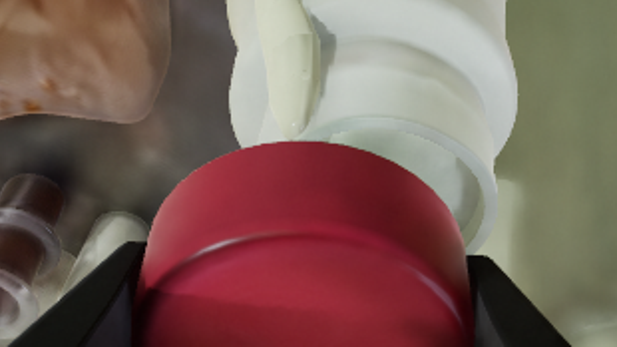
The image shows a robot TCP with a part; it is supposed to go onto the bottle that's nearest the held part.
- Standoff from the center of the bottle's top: 14 mm
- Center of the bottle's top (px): (371,210)
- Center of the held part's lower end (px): (306,264)
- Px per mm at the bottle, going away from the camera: 5.3
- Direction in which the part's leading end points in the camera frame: [0.04, -0.49, 0.87]
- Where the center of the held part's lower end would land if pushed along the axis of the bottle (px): (310,183)
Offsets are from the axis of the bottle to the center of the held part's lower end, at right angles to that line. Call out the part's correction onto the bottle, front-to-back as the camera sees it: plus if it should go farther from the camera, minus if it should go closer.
+5 mm
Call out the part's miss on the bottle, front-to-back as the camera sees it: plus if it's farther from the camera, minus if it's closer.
-5 mm
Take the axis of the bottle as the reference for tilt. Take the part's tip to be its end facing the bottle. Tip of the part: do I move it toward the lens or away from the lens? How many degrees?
Toward the lens, 2.0°
